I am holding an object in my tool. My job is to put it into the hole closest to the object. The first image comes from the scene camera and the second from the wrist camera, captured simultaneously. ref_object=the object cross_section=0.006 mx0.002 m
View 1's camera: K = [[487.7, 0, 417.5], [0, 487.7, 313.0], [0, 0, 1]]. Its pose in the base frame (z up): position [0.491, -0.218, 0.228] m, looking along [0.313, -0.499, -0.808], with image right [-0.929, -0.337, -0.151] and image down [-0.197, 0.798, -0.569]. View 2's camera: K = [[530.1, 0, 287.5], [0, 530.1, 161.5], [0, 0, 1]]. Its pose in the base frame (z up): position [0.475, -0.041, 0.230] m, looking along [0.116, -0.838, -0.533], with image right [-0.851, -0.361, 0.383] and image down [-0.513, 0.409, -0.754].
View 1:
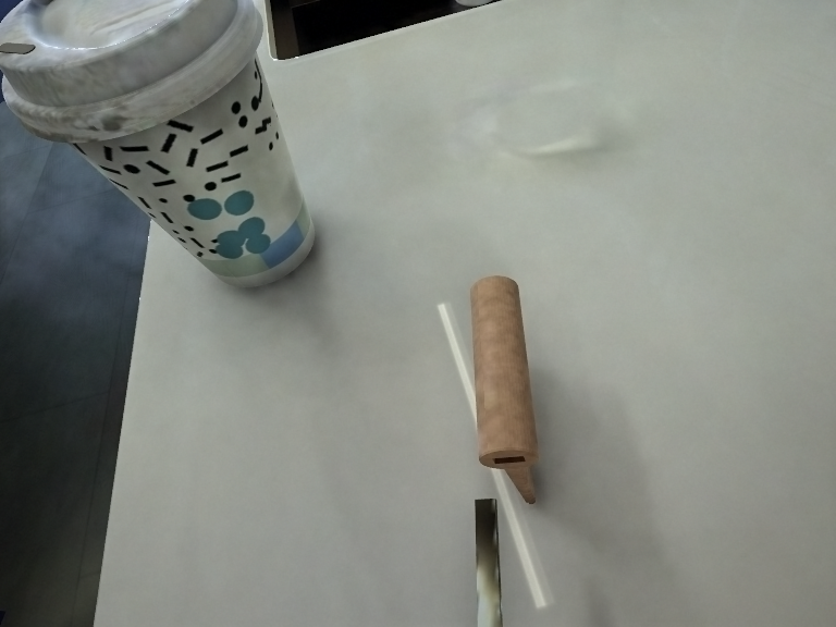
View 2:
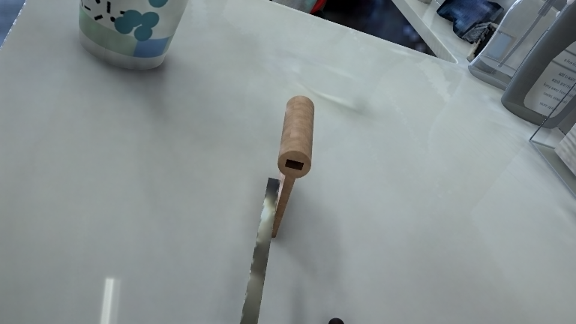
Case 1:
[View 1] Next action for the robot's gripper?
Move the object 7.3 mm right and 6.8 mm to the near side. Then push it straight in.
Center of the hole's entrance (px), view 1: (509, 460)
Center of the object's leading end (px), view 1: (485, 499)
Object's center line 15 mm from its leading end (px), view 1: (487, 558)
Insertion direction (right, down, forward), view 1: [0.02, -0.82, 0.57]
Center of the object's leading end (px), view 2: (274, 180)
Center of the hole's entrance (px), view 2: (294, 164)
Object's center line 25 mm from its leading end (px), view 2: (268, 210)
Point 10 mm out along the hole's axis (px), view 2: (293, 176)
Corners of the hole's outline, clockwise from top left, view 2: (286, 159), (304, 163), (301, 170), (284, 166)
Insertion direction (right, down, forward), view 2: [0.07, -0.55, 0.83]
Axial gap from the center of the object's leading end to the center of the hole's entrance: 8.9 mm
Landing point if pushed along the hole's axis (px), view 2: (275, 169)
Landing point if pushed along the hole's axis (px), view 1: (484, 468)

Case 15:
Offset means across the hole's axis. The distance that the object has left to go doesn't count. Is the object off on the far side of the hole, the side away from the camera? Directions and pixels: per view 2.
Yes

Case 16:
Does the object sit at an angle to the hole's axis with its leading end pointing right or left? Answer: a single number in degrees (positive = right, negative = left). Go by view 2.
1
